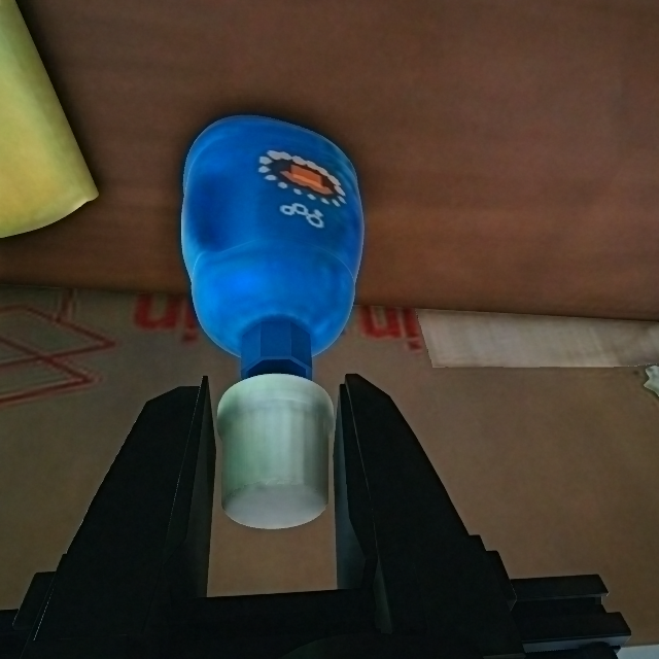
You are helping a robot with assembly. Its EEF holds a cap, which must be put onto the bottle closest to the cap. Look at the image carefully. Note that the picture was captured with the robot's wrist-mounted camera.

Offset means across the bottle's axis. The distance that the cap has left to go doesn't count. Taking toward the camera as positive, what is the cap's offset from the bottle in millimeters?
12 mm
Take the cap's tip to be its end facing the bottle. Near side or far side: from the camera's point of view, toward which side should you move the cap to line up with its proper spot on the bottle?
Far side
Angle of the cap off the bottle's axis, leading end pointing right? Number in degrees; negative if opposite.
0
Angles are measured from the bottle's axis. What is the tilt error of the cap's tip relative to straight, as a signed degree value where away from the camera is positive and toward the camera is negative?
+3°
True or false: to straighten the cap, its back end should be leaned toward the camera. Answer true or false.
false
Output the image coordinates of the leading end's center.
x=276, y=407
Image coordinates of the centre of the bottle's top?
x=277, y=378
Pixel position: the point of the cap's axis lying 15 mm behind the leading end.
x=276, y=467
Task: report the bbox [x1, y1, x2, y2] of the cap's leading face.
[218, 371, 332, 438]
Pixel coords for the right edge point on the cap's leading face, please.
x=332, y=406
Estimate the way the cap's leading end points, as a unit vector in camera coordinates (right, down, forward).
[-0.08, -0.70, 0.71]
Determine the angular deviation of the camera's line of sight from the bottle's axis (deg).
53 degrees
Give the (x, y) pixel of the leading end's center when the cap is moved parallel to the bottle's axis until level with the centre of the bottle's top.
x=276, y=348
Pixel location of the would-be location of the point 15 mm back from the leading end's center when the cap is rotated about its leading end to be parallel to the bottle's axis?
x=276, y=468
